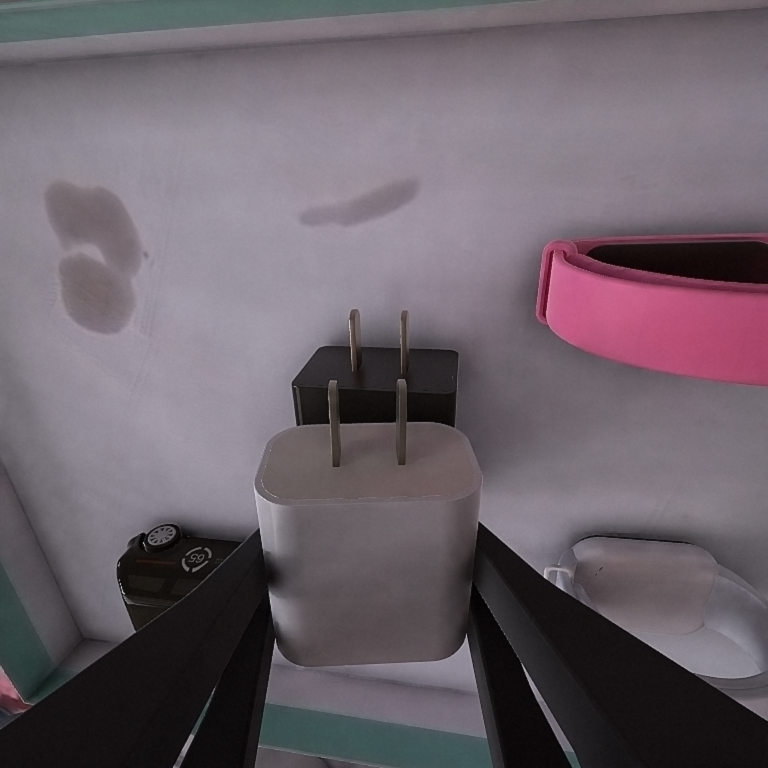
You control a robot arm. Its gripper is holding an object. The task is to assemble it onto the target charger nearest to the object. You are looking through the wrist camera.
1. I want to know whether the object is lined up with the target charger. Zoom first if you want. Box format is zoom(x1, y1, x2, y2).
zoom(170, 340, 510, 680)
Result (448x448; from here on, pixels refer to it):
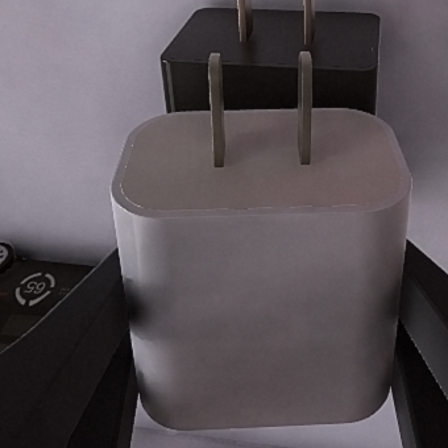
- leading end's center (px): (261, 207)
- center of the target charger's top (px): (267, 183)
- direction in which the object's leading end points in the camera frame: [-0.05, -0.42, 0.91]
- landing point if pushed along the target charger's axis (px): (269, 182)
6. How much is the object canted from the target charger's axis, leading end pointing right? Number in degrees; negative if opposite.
-12
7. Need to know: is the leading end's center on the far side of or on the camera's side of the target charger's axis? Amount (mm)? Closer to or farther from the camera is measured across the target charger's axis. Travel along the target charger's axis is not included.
camera's side, 0.3 mm
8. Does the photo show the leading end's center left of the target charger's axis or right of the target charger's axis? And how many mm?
right, 0.3 mm
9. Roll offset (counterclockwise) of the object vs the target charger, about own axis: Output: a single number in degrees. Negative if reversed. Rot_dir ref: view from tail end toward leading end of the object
-1
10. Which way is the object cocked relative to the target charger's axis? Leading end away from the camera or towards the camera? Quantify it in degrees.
away, 4°
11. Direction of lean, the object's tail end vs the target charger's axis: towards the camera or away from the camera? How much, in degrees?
towards, 4°
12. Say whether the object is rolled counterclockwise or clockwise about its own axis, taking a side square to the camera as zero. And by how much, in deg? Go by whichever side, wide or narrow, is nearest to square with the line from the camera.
clockwise, 1°
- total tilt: 12°
